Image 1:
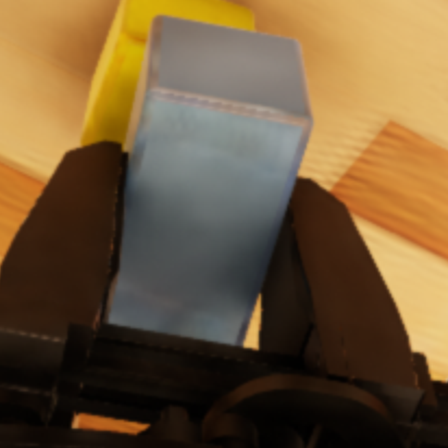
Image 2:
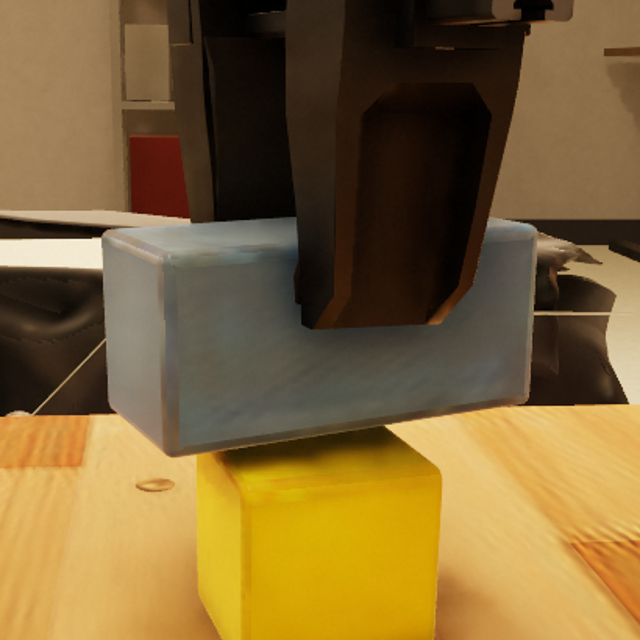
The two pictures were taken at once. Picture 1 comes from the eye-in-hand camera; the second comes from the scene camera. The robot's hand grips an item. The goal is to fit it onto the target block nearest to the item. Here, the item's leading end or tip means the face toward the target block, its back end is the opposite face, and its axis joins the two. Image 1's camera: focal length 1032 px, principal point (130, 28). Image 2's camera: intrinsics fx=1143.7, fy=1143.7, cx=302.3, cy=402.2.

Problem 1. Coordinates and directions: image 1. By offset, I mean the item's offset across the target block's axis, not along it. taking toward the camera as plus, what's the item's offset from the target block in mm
-6 mm
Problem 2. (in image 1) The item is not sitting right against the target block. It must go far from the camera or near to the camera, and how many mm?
Near to the camera, by 6 mm.
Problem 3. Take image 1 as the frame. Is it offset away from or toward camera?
Away
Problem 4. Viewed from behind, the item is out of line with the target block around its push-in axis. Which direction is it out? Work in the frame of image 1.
Counterclockwise
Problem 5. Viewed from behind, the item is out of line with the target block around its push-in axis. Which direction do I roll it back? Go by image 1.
Clockwise
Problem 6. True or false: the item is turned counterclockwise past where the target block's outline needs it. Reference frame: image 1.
True
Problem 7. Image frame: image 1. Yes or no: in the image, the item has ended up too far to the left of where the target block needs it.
No
